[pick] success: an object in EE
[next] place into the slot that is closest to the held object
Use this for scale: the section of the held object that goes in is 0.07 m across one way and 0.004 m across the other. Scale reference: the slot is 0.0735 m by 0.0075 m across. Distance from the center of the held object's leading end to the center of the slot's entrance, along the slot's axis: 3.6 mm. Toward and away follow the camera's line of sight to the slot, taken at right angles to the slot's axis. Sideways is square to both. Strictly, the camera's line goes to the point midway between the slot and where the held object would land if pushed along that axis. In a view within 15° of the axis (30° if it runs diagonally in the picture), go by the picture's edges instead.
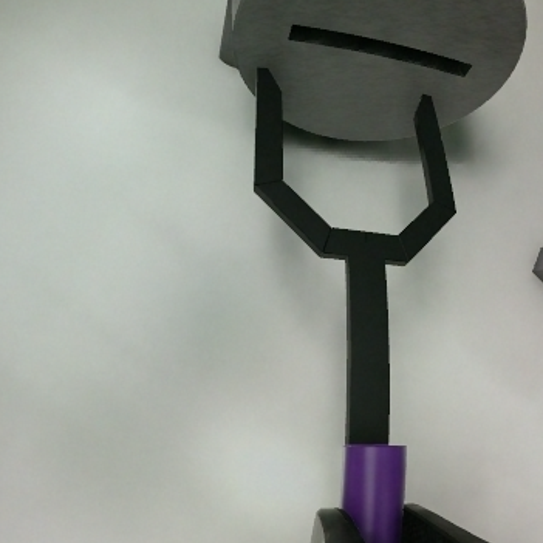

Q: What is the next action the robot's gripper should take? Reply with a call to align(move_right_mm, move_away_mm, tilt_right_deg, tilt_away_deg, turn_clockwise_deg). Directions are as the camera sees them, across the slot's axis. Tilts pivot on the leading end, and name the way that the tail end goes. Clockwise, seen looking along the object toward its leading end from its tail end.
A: align(18.0, -9.1, 3, 0, 3)
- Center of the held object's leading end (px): [347, 82]
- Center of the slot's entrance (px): [386, 49]
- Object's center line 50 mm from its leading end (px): [360, 190]
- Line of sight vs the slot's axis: 42°
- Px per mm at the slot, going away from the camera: 2.0
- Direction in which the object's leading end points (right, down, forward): [0.07, -0.96, 0.27]
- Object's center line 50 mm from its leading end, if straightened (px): [369, 188]
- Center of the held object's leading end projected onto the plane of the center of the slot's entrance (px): [346, 76]
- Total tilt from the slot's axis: 3°
